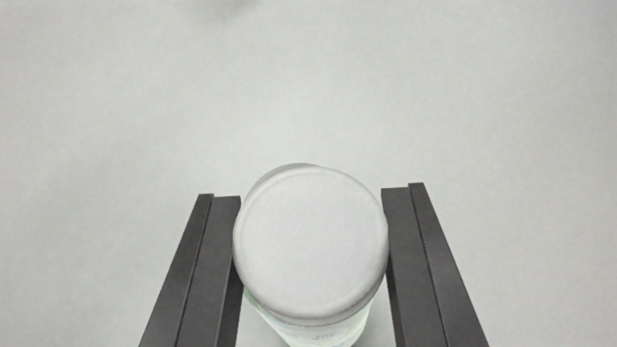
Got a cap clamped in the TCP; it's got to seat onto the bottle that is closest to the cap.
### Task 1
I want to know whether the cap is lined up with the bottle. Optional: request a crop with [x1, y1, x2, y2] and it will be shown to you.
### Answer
[190, 67, 470, 347]
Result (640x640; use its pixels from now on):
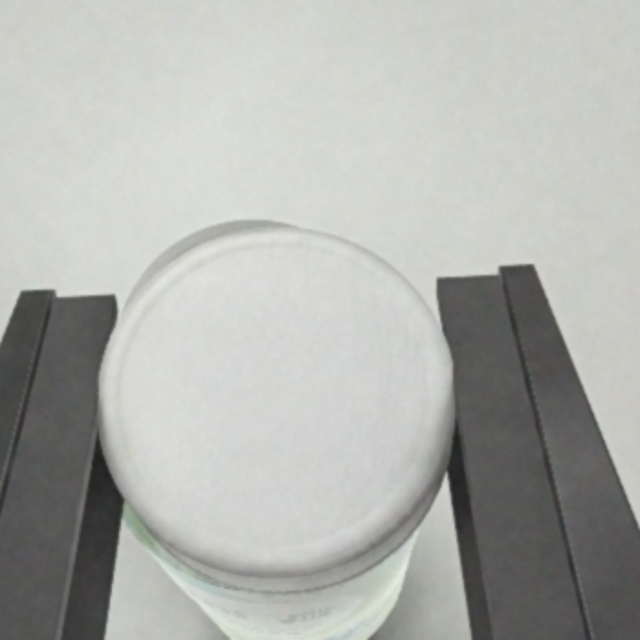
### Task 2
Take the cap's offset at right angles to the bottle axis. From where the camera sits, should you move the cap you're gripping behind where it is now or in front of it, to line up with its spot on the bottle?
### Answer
Behind
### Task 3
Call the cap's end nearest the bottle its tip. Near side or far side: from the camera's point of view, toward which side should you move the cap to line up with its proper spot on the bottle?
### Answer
Far side
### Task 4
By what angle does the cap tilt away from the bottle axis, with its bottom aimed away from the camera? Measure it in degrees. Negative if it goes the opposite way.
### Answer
1
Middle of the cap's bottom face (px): (281, 418)
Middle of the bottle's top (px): (248, 341)
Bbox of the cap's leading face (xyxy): [113, 261, 452, 594]
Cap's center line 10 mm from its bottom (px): (275, 396)
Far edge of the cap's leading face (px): (246, 264)
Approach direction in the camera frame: [0.06, 0.40, 0.92]
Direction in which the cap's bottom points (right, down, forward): [0.07, 0.39, 0.92]
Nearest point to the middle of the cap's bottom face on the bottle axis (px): (244, 322)
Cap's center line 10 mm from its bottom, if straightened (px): (276, 394)
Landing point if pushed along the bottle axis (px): (284, 433)
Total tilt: 1°
